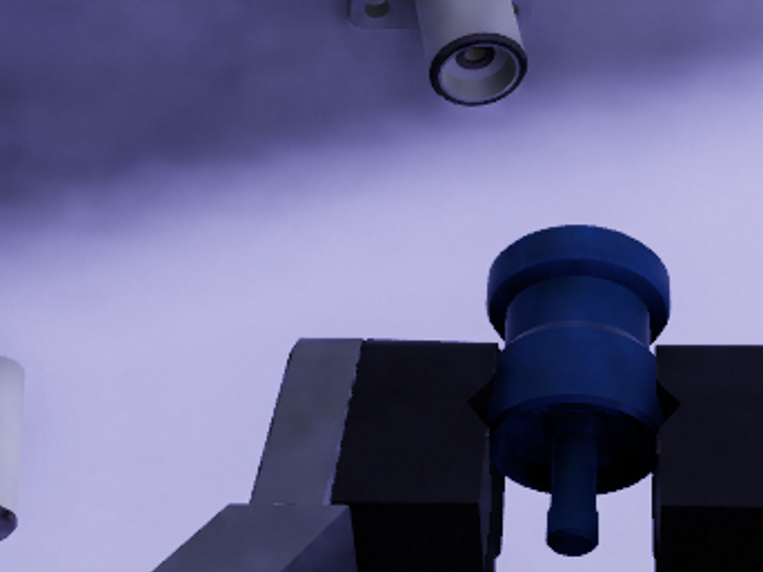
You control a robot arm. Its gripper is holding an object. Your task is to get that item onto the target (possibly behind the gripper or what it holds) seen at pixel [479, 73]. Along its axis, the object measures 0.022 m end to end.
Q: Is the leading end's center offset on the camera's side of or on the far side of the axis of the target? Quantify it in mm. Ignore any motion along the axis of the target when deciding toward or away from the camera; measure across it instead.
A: Far side, 2.3 mm

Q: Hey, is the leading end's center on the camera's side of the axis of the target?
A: No

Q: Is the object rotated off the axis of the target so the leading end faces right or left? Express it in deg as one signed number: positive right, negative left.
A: 13

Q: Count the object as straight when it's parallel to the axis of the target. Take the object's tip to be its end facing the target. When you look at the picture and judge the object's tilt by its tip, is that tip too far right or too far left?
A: The tip is too far right.

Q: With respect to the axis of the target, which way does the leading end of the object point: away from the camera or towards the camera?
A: Away

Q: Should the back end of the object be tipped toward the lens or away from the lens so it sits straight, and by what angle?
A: Away from the lens, 2°
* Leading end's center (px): [578, 279]
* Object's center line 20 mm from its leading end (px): [572, 520]
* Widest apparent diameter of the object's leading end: 182 px
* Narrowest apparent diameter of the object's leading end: 113 px
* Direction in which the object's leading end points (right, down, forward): [0.02, -0.69, 0.72]
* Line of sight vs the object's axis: 52 degrees
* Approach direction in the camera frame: [-0.20, -0.68, 0.70]
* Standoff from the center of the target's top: 21.5 mm
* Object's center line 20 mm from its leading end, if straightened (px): [640, 516]
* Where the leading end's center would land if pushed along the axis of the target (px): [527, 81]
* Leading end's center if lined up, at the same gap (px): [525, 274]
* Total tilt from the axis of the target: 13 degrees
